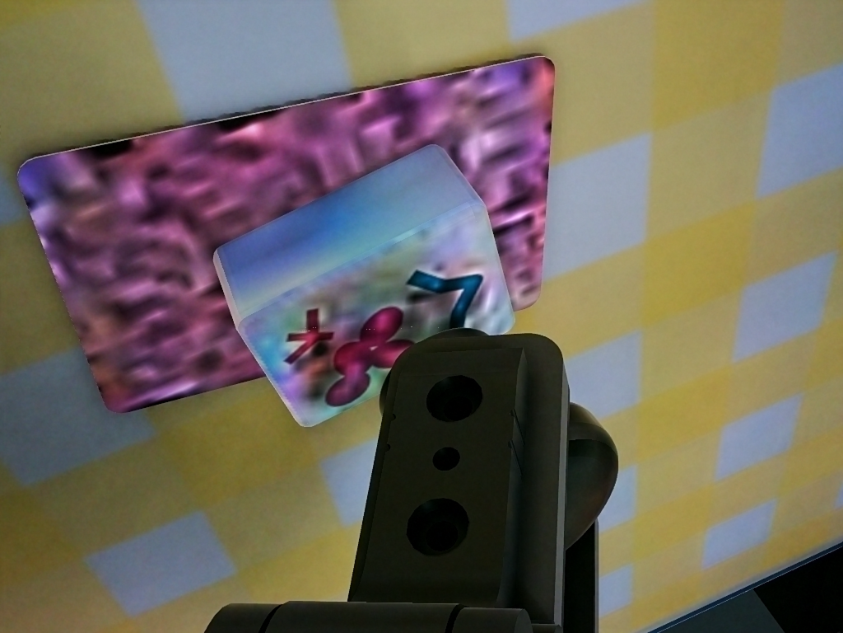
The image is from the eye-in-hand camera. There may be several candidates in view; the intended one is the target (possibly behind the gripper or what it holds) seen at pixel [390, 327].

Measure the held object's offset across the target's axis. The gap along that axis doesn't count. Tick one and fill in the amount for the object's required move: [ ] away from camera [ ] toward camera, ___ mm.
Toward camera, 2.0 mm
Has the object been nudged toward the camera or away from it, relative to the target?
Away from it
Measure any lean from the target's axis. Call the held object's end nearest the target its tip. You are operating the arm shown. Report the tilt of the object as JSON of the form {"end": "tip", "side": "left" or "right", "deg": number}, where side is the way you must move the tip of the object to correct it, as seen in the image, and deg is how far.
{"end": "tip", "side": "right", "deg": 4}
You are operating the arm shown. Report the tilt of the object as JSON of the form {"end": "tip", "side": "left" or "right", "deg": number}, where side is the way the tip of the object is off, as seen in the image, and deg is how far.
{"end": "tip", "side": "left", "deg": 4}
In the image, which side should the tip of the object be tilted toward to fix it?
Right
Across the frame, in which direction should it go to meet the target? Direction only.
left
